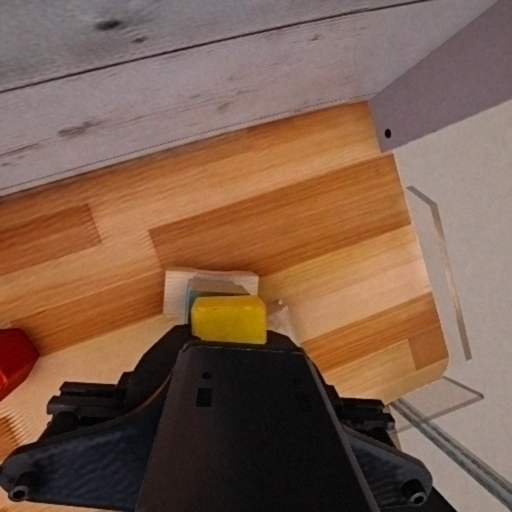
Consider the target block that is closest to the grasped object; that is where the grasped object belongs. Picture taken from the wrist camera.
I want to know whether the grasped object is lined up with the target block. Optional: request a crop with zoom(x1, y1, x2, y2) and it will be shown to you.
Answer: zoom(170, 260, 300, 390)
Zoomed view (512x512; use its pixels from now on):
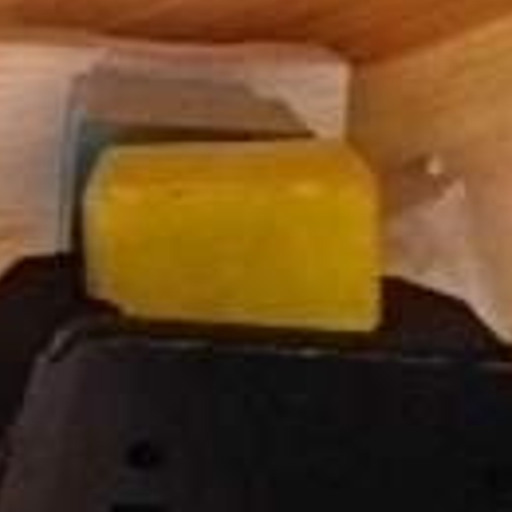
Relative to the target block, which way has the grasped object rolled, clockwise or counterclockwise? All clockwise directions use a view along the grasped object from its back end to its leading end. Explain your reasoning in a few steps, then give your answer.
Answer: Across its leading end, its midline runs from (107, 268) to (346, 258)
Matched to the target block, that would run from (107, 256) to (345, 270)
So it's rolled about 6° counterclockwise
Answer: counterclockwise
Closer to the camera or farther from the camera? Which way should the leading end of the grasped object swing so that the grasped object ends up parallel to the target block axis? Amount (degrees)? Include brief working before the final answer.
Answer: Leading end at (227, 263)
20 mm back along its center line: (232, 309)
If it were straight, that would be at (247, 316)
The difference has a component of 11.1 px closer to the camera
At about 9.34 px/mm, that's 11.1 / 9.34 = 1.2 mm
Its back end leans asin(1.2 / 20) = 3° that way, so its leading end points farther from the camera
Answer: 3° closer
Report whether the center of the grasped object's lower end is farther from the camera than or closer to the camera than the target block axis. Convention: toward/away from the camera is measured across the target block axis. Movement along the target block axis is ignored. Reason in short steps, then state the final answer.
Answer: Leading end at (227, 263), target block at (193, 247)
Gap along the axis ≈ 4.5 mm
Pushed straight on, it lands at (224, 253)
Its miss has a component of 15.0 px farther from the camera
Scale that way ≈ 7.99 px/mm
Offset = 15.0 / 7.99 = 1.9 mm
Answer: farther
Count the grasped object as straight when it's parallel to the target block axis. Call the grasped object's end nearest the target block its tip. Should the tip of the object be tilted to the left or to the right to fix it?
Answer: The tip should be tilted to the left.
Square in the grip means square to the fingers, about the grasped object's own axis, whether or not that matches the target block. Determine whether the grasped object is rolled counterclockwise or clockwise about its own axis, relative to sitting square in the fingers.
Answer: counterclockwise
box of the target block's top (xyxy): [57, 120, 325, 369]
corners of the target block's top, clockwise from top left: (77, 120), (325, 134), (304, 369), (57, 364)
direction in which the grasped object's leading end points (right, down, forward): [-0.11, -0.03, 0.99]
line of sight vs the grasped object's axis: 14°
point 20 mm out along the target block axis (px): (207, 297)
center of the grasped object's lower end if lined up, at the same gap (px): (196, 258)
